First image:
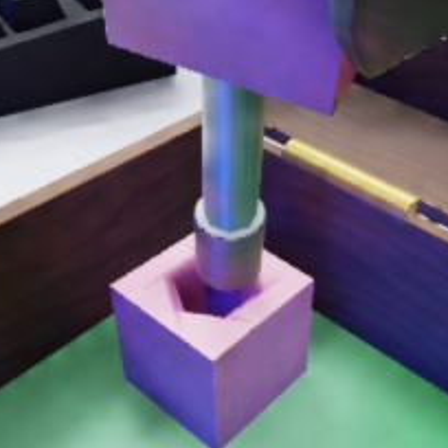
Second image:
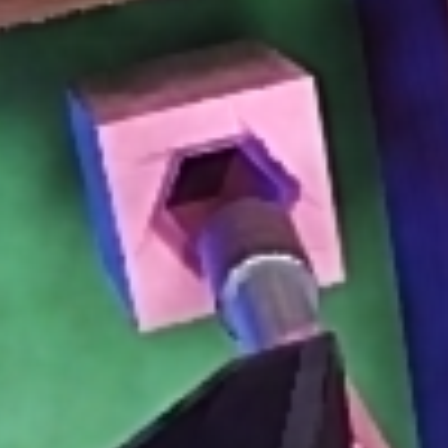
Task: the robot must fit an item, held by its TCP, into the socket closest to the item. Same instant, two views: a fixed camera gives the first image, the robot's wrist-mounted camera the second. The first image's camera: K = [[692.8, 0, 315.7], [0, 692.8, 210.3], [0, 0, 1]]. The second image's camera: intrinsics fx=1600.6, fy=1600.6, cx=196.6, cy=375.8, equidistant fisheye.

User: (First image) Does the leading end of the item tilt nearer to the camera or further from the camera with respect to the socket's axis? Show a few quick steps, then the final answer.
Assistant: If it were straight, the item would be seen about 48° from end-on
It's seen about 37° from end-on
Its back end leans 48 - 37 = 11° nearer to the camera, so its leading end points further from the camera
So: Further

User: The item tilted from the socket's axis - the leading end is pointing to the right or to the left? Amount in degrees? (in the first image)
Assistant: 2° left

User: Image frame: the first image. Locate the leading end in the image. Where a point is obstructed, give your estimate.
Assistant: (228, 264)

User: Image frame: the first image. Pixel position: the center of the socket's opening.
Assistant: (213, 282)

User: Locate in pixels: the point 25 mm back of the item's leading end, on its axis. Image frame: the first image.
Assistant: (232, 162)

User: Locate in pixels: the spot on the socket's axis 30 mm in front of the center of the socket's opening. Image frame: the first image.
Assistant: (207, 139)

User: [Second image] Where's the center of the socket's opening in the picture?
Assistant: (224, 206)

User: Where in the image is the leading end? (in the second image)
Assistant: (248, 241)

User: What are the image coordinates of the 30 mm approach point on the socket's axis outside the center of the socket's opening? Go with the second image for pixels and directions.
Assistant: (296, 290)

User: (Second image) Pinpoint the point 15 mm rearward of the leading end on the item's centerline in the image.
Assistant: (271, 307)

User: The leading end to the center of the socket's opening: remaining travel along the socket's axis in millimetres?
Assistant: 5.4 mm

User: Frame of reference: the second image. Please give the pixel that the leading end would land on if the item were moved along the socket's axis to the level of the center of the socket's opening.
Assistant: (236, 227)

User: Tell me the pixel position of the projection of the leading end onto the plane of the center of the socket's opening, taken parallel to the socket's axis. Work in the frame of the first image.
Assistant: (228, 287)

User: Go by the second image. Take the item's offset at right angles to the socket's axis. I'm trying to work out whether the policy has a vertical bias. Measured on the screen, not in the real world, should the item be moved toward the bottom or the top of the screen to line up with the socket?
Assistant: Top
